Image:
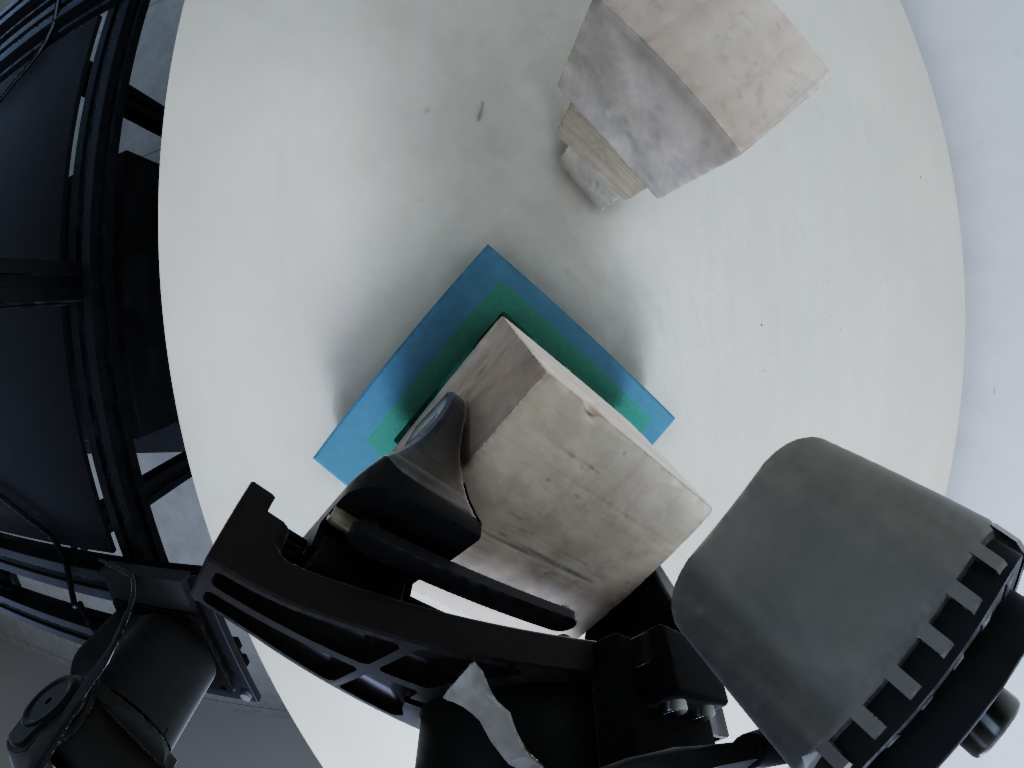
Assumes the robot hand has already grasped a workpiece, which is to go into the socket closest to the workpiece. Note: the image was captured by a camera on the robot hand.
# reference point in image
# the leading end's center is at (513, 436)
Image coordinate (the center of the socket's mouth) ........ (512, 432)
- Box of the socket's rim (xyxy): [393, 310, 627, 537]
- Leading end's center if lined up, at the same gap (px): (514, 437)
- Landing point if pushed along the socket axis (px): (511, 430)
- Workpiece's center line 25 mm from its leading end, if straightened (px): (519, 453)
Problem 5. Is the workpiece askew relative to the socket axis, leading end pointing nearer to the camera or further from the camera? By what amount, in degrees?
Nearer, 10 degrees
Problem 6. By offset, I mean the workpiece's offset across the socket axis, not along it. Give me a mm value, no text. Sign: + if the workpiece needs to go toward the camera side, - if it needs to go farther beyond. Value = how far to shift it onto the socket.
-1.0
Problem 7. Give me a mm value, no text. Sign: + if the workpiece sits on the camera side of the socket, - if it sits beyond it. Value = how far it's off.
1.0
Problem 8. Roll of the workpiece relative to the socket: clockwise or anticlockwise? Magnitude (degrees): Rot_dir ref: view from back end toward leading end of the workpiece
Anticlockwise, 2 degrees
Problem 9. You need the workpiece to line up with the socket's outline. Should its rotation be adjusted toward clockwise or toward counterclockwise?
It should be adjusted toward clockwise.
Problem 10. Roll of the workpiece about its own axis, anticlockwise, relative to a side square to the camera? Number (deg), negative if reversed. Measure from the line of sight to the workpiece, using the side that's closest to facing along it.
30
